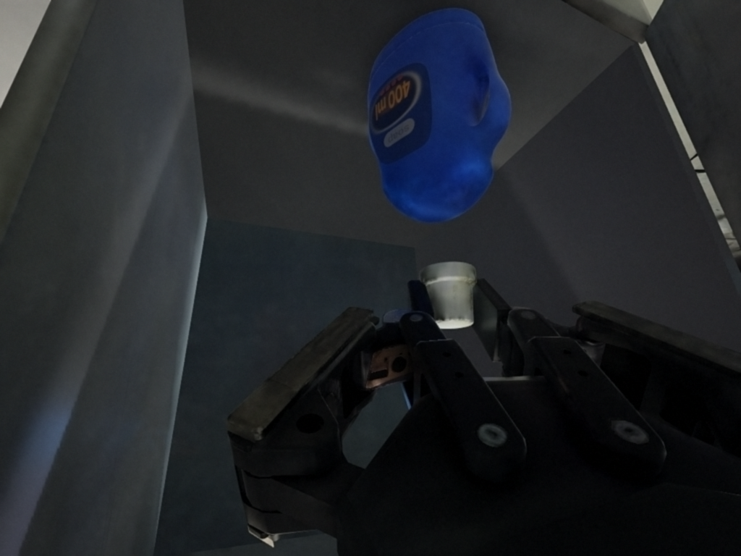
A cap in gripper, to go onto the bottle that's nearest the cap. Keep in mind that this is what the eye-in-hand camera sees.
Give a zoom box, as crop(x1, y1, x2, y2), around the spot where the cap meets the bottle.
crop(350, 200, 520, 370)
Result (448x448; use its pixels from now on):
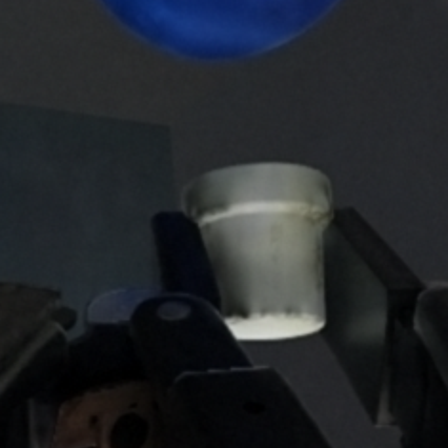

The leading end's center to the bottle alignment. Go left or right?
right

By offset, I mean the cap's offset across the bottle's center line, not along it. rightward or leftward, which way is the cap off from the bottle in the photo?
leftward

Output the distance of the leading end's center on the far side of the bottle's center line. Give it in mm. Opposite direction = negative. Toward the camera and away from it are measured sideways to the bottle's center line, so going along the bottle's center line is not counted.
4.8

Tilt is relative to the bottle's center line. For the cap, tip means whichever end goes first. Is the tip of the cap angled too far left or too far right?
Too far right

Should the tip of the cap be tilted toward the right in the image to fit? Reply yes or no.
no
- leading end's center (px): (254, 188)
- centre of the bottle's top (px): (248, 39)
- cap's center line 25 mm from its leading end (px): (265, 329)
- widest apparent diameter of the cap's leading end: 149 px
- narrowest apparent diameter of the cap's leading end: 49 px
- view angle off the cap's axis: 70°
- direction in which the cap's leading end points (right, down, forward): [0.00, -0.94, 0.33]
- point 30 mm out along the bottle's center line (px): (268, 193)
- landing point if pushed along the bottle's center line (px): (237, 54)
